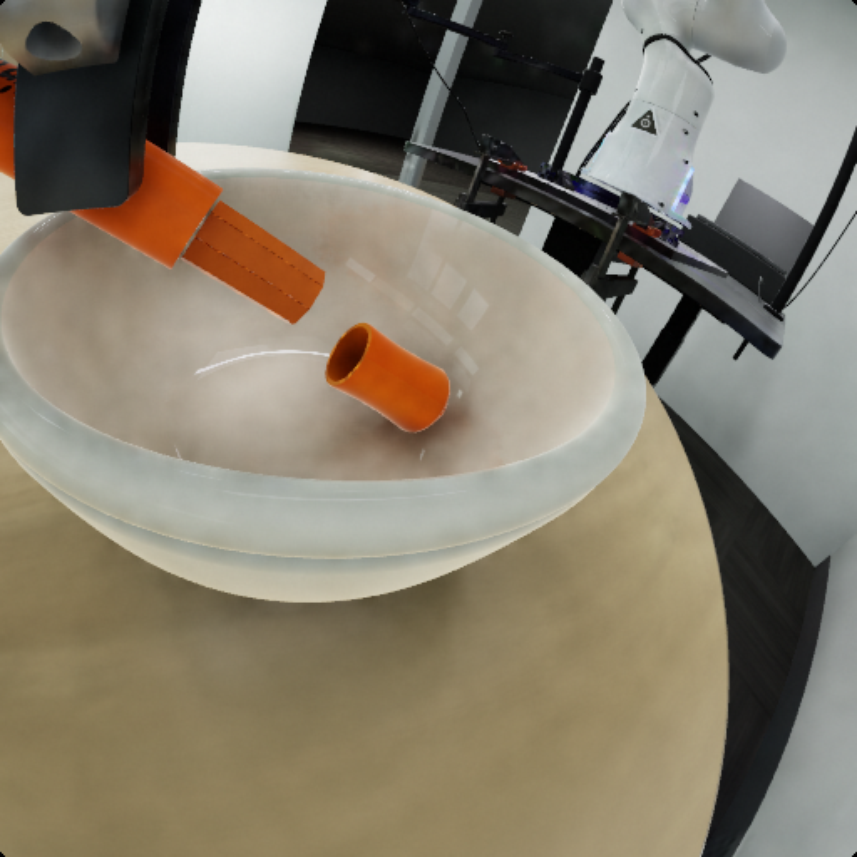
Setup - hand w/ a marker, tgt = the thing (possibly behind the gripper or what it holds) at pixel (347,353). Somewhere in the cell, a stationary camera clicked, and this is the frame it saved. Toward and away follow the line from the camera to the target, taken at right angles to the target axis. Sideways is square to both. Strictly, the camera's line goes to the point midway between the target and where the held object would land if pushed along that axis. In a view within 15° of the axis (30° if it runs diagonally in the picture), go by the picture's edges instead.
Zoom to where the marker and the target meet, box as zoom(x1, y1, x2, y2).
zoom(30, 50, 440, 460)
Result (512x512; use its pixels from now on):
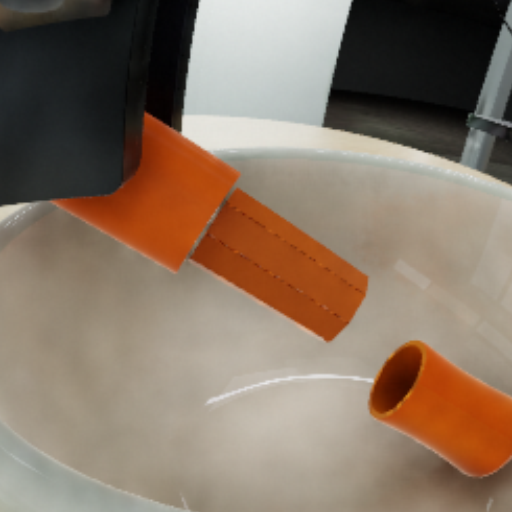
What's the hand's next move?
Shift the marker 5.6 mm toward the bottom of the picture and 5.4 mm to the far side. Then push it straight in.
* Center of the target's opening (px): [395, 378]
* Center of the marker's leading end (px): [343, 309]
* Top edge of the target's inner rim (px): [417, 345]
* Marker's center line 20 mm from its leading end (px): [244, 245]
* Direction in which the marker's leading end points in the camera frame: [0.65, 0.37, 0.66]
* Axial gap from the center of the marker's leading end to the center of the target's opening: 18.1 mm
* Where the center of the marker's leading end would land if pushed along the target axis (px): [423, 360]
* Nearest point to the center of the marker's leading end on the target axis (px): [318, 331]
